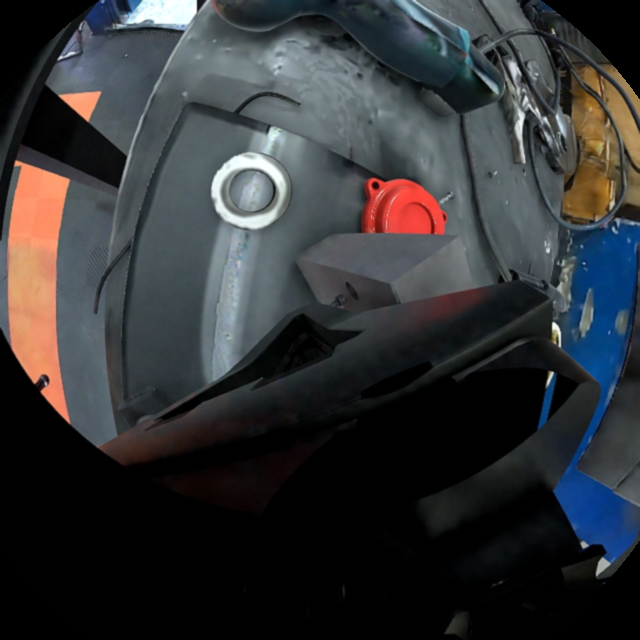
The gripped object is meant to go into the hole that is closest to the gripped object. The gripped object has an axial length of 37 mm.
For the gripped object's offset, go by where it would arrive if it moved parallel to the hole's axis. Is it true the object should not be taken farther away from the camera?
Yes
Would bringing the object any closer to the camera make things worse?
No
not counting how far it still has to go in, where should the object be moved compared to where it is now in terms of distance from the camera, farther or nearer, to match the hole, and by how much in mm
nearer, 7.9 mm
